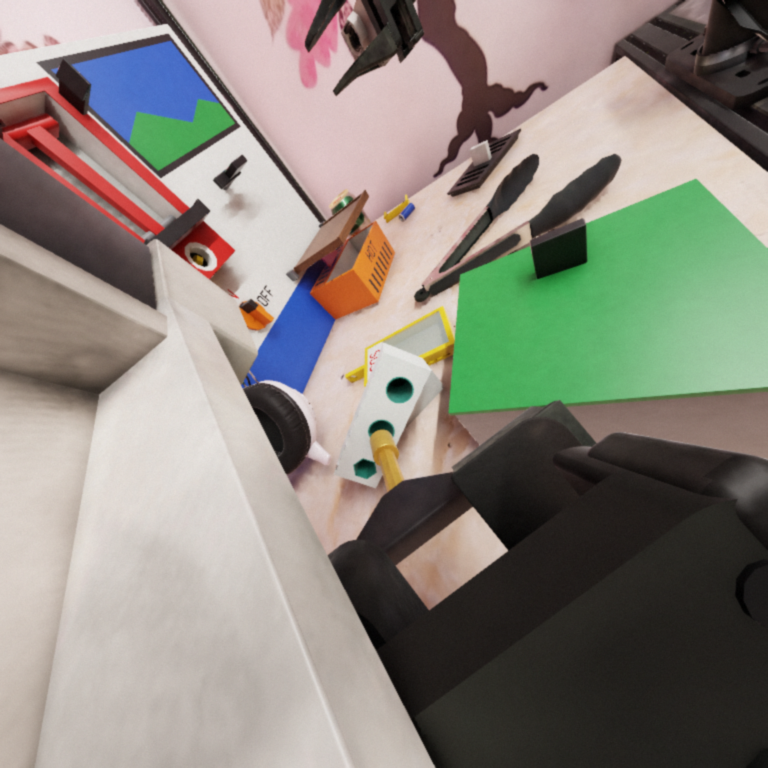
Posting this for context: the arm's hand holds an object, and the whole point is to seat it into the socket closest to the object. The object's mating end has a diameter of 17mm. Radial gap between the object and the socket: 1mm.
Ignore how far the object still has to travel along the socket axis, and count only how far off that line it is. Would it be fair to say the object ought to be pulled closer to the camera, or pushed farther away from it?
pushed
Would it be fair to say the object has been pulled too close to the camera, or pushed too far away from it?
pulled
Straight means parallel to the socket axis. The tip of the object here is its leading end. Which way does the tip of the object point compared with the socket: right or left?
Left
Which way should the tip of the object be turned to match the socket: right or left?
Right
